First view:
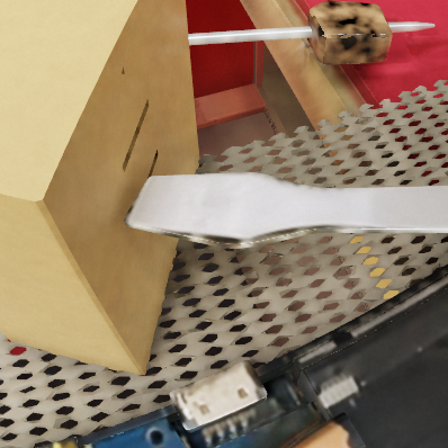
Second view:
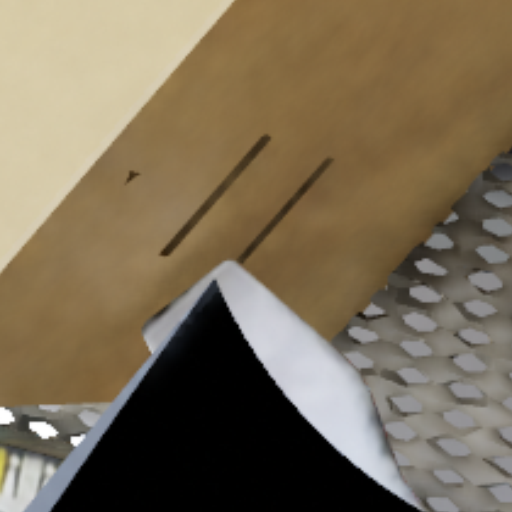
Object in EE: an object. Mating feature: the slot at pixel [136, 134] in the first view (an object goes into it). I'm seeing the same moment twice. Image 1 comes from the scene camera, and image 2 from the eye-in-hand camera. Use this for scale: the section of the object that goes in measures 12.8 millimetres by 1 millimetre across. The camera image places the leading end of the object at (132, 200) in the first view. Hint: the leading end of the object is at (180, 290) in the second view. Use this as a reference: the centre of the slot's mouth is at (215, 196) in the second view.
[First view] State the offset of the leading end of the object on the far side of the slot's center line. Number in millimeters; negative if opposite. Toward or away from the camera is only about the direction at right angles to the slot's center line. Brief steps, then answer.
The first view: leading end at (132, 200), slot at (136, 134)
The second view: leading end at (180, 290), slot at (215, 196)
Let g be the gap along the axis, d the offset away from the first view's camera, and s the offset downward in the first view
s ≈ 9.7 mm
In the first view it looks 0.6 mm out along the axis: 0.96 g + 0.29 d - 0.02 s = 0.6
In the second view it looks -7.4 mm across the axis (right is positive): 0.77 d - 0.64 s = -7.4
Solving: g = 1.3 mm, d = -1.5 mm
So: -1.5
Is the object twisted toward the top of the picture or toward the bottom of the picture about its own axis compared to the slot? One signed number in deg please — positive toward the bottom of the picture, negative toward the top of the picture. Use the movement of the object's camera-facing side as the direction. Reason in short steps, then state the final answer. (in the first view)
Across its leading end, its midline runs from (121, 225) to (141, 177)
Matched to the slot, that would run from (123, 229) to (140, 173)
So it's rolled about 12° toward the top of the picture
So: -12
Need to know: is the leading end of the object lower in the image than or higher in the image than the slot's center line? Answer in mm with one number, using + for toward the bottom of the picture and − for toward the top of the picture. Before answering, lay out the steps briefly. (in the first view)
Leading end at (132, 200), slot at (136, 134)
Gap along the axis ≈ 1.3 mm
Pushed straight in, it lands at (123, 199)
Its miss has a component of 66.3 px toward the bottom of the picture
Scale that way ≈ 6.81 px/mm
Offset = 66.3 / 6.81 = 9.7 mm
So: +9.7
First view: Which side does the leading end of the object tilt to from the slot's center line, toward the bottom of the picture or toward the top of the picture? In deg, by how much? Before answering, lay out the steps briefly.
Leading end at (132, 200)
30 mm back along its center line: (345, 208)
If it were straight, that would be at (342, 229)
The difference has a component of 21.8 px toward the top of the picture
At about 7.28 px/mm, that's 21.8 / 7.28 = 3.0 mm
Its back end leans asin(3.0 / 30) = 6° that way, so its leading end points toward the bottom of the picture
So: 6° down
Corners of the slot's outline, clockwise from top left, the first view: (147, 98), (149, 105), (124, 173), (122, 166)
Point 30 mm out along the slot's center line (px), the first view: (340, 159)
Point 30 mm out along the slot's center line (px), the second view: (464, 472)
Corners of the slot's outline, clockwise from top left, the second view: (263, 134), (272, 137), (167, 256), (157, 255)
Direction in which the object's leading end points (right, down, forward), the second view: [-0.63, -0.58, 0.52]
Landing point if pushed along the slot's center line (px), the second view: (171, 279)
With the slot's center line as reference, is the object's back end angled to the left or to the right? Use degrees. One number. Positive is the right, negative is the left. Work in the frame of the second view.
0
